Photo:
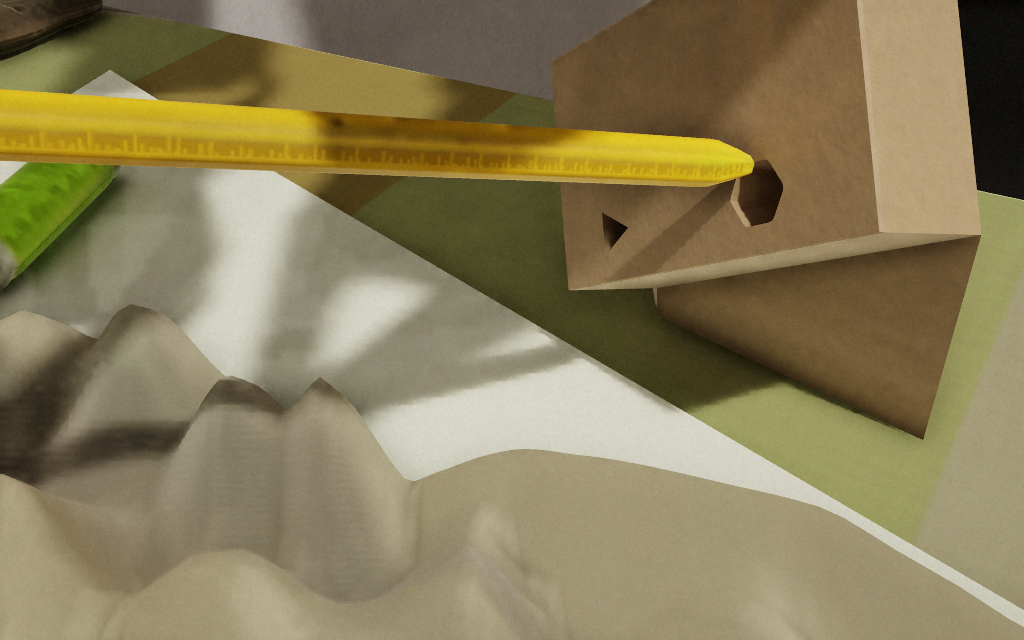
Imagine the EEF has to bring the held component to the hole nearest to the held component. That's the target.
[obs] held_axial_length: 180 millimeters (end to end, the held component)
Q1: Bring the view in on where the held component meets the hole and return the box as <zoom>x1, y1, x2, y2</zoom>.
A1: <zoom>570, 0, 820, 250</zoom>
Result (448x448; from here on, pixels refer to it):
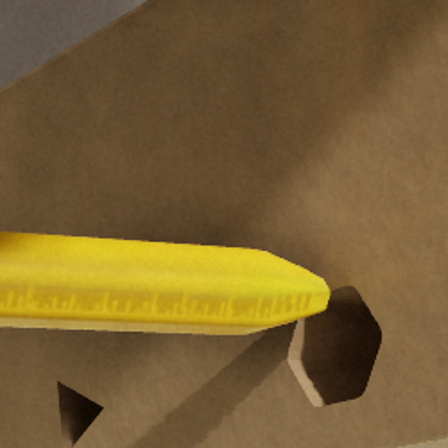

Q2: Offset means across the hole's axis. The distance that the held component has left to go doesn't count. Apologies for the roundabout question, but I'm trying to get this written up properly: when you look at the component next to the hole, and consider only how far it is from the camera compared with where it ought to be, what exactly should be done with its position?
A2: Move it closer to the camera

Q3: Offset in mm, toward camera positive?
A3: -1.4 mm

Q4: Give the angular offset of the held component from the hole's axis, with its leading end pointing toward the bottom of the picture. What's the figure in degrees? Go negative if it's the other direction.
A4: -1

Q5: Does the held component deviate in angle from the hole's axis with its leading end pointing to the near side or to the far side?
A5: near side

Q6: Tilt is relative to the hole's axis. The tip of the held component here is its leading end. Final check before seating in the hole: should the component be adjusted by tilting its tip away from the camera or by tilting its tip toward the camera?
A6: It should be adjusted by tilting its tip 6° away from the camera.

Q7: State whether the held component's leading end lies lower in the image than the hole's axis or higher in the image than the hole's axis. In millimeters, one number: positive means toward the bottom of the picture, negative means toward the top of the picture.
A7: -4.4

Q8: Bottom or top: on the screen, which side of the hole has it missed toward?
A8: top
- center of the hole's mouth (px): (333, 346)
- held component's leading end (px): (320, 296)
